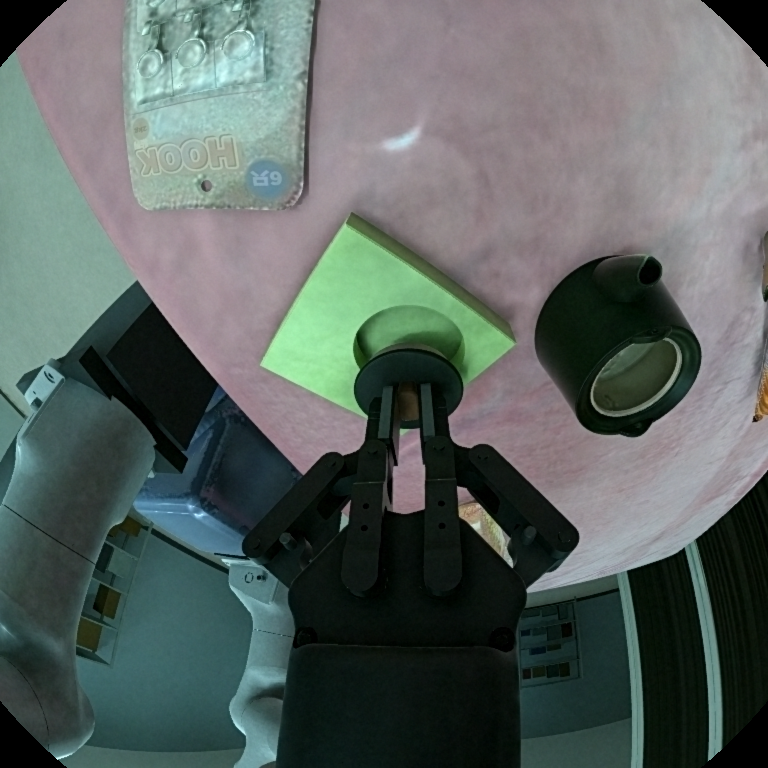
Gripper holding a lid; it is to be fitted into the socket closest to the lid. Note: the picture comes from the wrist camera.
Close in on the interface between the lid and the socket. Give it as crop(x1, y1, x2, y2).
crop(290, 240, 500, 450)
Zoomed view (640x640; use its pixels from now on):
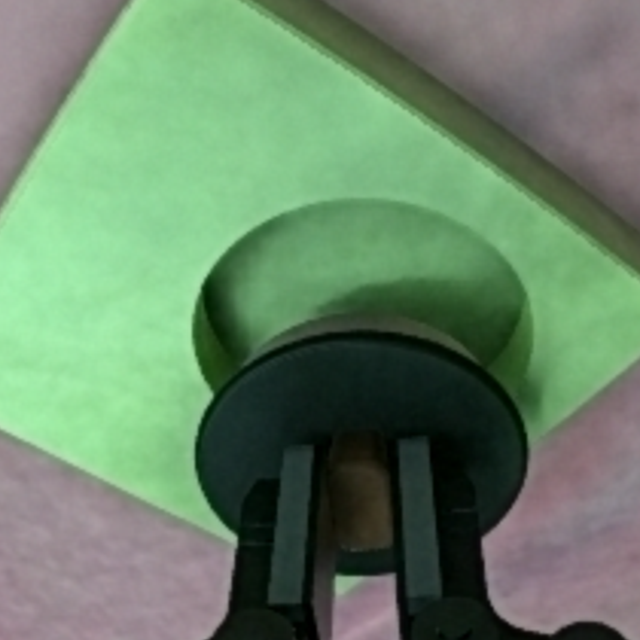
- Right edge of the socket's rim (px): (532, 347)
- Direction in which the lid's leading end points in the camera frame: [0.04, -0.68, 0.73]
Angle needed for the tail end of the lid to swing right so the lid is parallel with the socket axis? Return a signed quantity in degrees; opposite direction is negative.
-1
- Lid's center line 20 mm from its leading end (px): (362, 496)
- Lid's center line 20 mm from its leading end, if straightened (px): (359, 498)
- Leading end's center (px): (361, 419)
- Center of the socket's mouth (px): (362, 344)
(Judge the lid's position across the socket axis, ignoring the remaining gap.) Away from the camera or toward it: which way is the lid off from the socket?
away
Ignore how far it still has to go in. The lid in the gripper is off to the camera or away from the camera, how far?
Away from the camera, 16 mm.
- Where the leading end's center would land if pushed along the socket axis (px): (361, 410)
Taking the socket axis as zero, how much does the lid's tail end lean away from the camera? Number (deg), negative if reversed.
-2
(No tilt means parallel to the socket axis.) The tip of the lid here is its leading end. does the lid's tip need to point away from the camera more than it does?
no
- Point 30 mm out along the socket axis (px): (361, 464)
